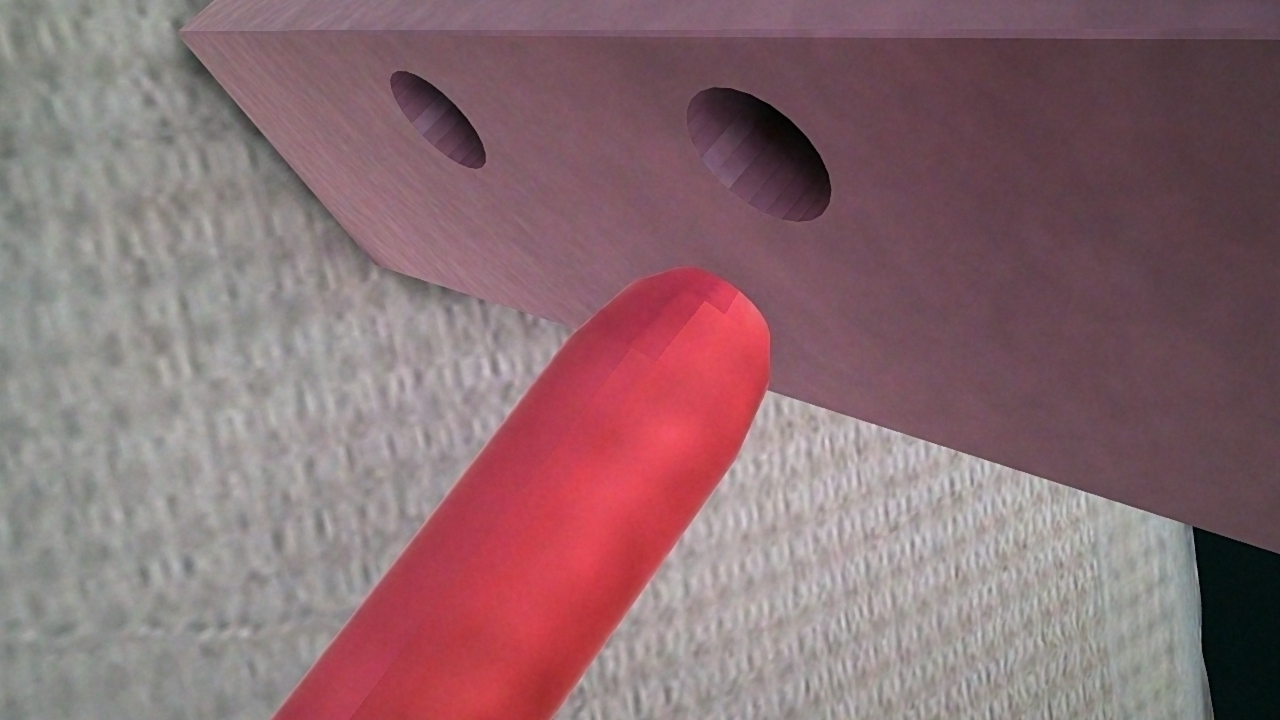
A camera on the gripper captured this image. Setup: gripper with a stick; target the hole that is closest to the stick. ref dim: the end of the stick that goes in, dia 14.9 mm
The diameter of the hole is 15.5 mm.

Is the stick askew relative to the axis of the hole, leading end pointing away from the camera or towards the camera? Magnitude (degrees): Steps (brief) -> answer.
If it were straight, the stick would be seen about 66° from end-on
It's seen about 63° from end-on
Its rear end leans 66 - 63 = 3° towards the camera, so its leading end points away from the camera
Answer: away, 3°

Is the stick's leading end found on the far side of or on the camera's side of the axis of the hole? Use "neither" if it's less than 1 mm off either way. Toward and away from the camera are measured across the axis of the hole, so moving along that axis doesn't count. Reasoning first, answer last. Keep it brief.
Leading end at (718, 309), hole at (757, 157)
Gap along the axis ≈ 18.3 mm
Pushed straight in, it lands at (849, 147)
Its miss has a component of 66.6 px towards the camera
Scale that way ≈ 6.57 px/mm
Offset = 66.6 / 6.57 = 10.1 mm
Answer: camera's side

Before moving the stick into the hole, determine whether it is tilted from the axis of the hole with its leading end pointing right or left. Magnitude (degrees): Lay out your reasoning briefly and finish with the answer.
Leading end at (718, 309)
30 mm back along its center line: (465, 639)
If it were straight, that would be at (457, 634)
The difference has a component of 9.1 px right
At about 15.3 px/mm, that's 9.1 / 15.3 = 0.6 mm
Its rear end leans asin(0.6 / 30) = 1° that way, so its leading end points left
Answer: left, 1°

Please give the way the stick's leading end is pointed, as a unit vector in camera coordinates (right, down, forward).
[0.57, -0.73, 0.37]

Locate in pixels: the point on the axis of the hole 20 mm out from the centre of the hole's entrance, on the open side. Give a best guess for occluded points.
(621, 317)

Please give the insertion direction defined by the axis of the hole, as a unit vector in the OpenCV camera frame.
[0.60, -0.73, 0.33]
